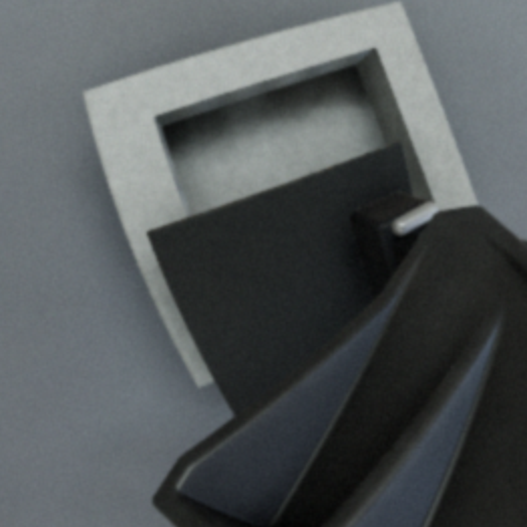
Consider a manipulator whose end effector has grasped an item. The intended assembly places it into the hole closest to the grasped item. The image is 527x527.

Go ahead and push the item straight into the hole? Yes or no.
No. Tilt the item's back end 11 degrees left and 10 degrees toward the top of the picture, pivoting on its leading end. Roll it 2 degrees counterclockwise, as seen from its back end. Move the item 29.8 mm toward the top of the picture. Then guide it straight in.
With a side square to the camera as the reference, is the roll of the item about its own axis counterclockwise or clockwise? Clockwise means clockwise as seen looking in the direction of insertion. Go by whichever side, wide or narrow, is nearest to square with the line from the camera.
Clockwise
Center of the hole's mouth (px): (305, 177)
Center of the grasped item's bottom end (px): (314, 286)
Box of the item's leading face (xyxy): [146, 140, 435, 417]
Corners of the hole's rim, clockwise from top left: (153, 116), (376, 47), (442, 223), (232, 320)
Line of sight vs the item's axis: 33 degrees
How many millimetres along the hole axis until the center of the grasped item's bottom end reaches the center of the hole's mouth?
Hard to tell from nearly end-on: roughly 9 to 23 mm. A look from the side would help.
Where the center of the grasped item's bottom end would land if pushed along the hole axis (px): (305, 278)
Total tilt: 15 degrees
